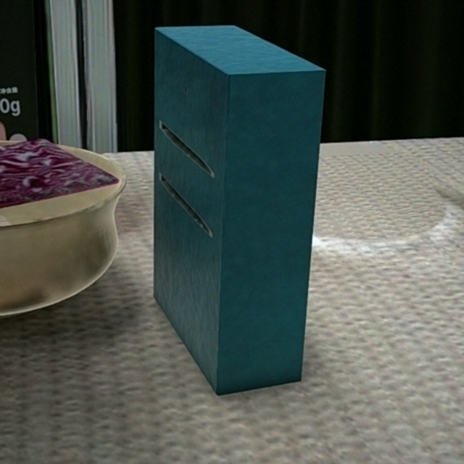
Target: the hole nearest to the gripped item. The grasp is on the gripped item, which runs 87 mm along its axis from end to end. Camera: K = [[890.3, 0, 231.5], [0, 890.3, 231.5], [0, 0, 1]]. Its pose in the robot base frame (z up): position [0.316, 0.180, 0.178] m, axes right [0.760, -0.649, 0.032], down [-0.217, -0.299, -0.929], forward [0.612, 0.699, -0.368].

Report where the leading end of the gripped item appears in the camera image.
(80, 158)
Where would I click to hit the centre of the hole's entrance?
(184, 148)
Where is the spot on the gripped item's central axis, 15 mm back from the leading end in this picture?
(42, 165)
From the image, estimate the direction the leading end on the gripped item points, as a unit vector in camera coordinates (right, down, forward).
[0.78, -0.21, 0.58]
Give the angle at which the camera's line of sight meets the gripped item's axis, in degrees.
63
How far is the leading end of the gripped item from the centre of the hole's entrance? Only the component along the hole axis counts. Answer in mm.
39.8 mm
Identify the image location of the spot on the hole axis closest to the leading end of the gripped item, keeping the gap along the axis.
(79, 156)
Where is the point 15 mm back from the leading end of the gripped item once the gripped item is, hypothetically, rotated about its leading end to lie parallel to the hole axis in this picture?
(38, 162)
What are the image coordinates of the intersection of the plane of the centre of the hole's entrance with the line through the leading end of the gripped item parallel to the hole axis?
(186, 150)
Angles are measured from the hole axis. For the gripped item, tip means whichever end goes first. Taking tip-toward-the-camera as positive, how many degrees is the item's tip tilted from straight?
-17 degrees
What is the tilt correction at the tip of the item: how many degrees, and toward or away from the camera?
17° toward the camera
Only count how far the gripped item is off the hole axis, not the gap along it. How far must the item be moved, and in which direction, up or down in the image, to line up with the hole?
1.0 mm up
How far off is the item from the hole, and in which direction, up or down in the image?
1.0 mm down
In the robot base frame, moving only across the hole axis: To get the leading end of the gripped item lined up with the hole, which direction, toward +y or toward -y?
+y
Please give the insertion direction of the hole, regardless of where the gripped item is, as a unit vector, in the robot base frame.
[0.94, -0.34, 0.00]
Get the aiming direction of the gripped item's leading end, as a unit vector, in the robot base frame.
[1.00, -0.04, 0.01]
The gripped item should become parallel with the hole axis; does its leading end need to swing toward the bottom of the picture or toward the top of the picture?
Down
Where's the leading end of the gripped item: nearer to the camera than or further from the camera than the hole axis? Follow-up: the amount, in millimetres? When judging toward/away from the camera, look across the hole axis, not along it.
2.2 mm nearer
